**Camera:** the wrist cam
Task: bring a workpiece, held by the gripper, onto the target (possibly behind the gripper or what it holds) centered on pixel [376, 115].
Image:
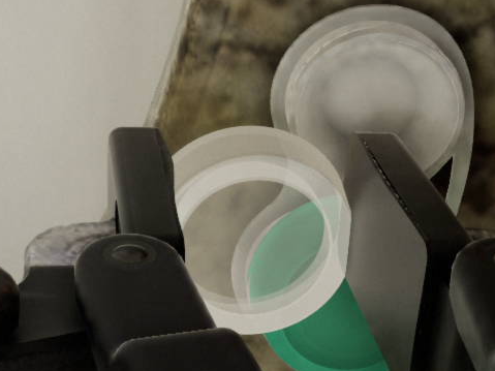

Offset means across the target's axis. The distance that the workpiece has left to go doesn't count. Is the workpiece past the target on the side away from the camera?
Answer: Yes
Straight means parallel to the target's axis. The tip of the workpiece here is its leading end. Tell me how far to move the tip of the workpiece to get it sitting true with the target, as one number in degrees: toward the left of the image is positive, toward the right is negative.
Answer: -5°
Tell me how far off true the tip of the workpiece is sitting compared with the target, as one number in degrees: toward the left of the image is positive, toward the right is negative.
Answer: 5°
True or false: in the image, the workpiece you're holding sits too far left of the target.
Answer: True
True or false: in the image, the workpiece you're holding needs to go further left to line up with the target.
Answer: False
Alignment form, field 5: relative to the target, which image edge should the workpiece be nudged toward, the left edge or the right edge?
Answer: Right edge
